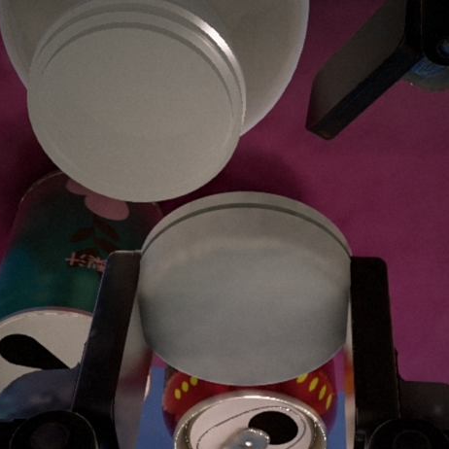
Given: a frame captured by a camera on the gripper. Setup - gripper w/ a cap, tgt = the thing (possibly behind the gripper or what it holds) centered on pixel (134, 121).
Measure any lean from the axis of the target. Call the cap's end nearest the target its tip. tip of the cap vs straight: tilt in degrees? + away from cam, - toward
-6°

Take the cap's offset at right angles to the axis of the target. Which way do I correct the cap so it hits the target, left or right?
left

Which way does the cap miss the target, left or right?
right

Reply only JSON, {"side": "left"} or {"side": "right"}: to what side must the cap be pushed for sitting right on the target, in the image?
{"side": "left"}

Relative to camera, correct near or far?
Near
